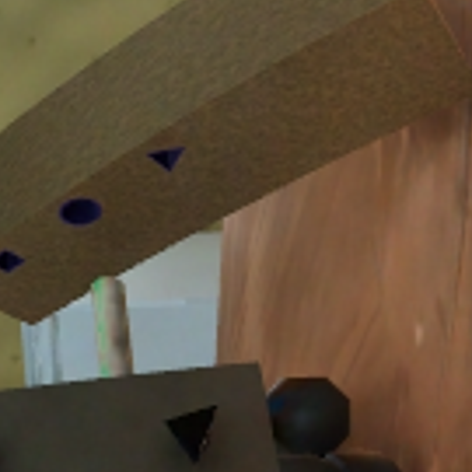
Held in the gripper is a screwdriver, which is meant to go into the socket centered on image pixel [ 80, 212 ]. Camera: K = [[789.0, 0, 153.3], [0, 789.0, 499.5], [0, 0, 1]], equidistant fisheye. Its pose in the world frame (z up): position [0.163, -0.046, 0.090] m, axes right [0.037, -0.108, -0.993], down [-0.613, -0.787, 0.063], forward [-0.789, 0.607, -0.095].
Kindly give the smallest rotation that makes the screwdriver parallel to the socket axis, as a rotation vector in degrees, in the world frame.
[0, 0, -2]

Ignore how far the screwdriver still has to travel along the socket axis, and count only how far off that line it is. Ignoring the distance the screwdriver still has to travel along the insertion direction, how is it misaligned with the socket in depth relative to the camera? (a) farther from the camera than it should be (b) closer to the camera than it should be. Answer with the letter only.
a

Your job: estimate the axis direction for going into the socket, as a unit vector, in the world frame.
[0.31, 0.95, 0.00]

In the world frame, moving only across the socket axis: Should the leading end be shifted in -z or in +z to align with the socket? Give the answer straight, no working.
+z

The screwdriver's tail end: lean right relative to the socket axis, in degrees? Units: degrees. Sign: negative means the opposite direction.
+0.4

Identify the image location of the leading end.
(107, 286)

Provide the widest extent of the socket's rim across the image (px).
38 px

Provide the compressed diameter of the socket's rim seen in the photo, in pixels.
24 px

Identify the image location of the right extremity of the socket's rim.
(99, 210)

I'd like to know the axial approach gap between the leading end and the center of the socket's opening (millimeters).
15.6 mm

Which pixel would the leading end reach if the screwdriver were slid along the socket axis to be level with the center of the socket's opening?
(103, 235)
